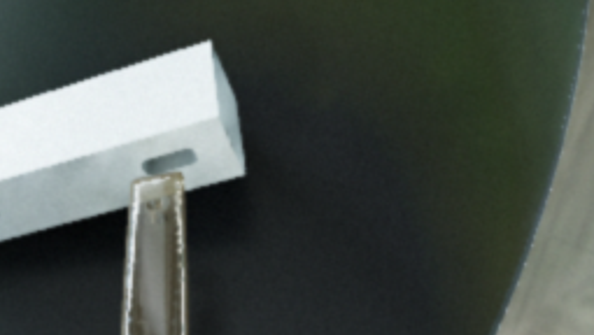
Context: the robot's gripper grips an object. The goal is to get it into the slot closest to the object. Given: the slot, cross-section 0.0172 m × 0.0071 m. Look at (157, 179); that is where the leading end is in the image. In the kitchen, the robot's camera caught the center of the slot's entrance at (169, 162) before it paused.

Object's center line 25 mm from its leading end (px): (157, 242)
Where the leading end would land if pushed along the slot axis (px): (157, 167)
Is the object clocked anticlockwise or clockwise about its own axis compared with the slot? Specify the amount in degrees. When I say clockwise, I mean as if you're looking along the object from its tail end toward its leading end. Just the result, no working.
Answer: Clockwise, 8°
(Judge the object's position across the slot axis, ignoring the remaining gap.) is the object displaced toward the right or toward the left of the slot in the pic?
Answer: toward the left
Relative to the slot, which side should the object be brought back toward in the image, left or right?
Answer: Right
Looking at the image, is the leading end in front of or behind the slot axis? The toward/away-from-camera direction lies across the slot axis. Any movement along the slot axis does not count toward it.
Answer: Behind
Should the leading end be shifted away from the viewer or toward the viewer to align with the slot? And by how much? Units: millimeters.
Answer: Toward, 2.2 mm
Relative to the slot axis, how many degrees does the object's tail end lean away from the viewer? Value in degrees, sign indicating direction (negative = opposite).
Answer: -6
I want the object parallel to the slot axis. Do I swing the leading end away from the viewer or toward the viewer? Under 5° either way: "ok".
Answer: Toward
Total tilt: 6°
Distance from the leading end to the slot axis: 4.2 mm
